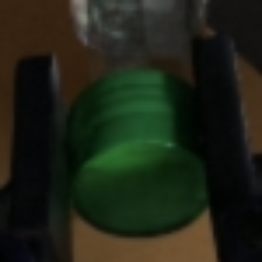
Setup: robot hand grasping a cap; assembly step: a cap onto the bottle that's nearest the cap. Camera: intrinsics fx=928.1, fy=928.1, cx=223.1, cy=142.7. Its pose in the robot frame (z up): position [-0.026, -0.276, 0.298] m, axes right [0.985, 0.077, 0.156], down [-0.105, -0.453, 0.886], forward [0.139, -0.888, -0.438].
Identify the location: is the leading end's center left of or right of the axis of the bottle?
Left

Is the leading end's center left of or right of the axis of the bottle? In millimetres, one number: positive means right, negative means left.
-3.0

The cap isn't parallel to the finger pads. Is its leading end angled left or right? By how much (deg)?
Left, 1 degree

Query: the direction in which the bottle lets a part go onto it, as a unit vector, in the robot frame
[0.00, 0.00, -1.00]

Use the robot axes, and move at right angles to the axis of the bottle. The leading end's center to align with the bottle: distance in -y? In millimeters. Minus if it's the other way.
-0.3

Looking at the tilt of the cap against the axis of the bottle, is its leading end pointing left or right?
Right

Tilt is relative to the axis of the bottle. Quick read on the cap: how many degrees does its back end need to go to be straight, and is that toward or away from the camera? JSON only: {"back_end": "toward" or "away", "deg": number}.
{"back_end": "away", "deg": 17}

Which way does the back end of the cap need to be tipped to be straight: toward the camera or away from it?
The back end needs to be tipped away from the camera.

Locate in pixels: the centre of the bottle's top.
(150, 83)

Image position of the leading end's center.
(138, 119)

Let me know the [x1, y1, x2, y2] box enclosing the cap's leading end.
[66, 65, 209, 168]

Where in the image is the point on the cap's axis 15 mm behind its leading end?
(142, 183)

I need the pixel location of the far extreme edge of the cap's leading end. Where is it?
(144, 168)

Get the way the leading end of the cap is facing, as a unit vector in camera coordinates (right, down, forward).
[-0.10, -0.72, 0.68]

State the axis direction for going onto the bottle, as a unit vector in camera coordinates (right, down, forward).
[-0.16, -0.89, 0.44]

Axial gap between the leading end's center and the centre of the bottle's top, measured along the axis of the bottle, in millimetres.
6.9 mm

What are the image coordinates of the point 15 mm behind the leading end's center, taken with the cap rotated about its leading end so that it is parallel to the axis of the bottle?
(148, 196)

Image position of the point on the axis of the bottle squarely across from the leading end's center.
(155, 117)

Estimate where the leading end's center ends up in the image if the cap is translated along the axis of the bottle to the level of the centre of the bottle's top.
(134, 86)
